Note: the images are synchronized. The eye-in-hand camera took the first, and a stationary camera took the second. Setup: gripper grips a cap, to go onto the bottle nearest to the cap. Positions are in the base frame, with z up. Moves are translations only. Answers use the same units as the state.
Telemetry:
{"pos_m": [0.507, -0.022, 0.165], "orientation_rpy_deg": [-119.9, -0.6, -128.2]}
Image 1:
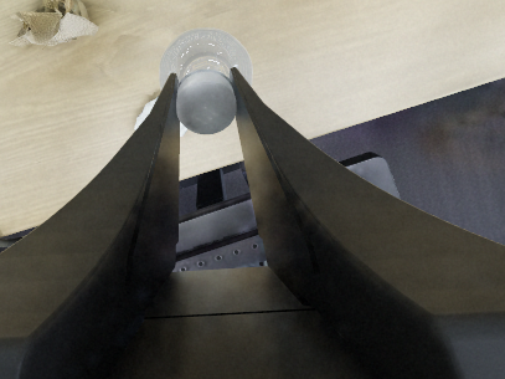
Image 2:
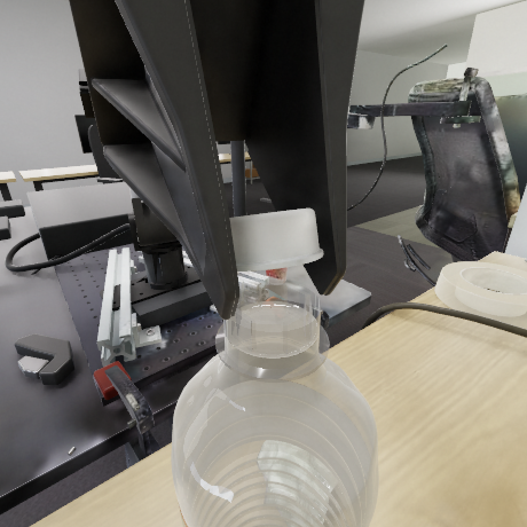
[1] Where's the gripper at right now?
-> [0.507, -0.022, 0.165]
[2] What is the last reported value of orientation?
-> [-119.9, -0.6, -128.2]
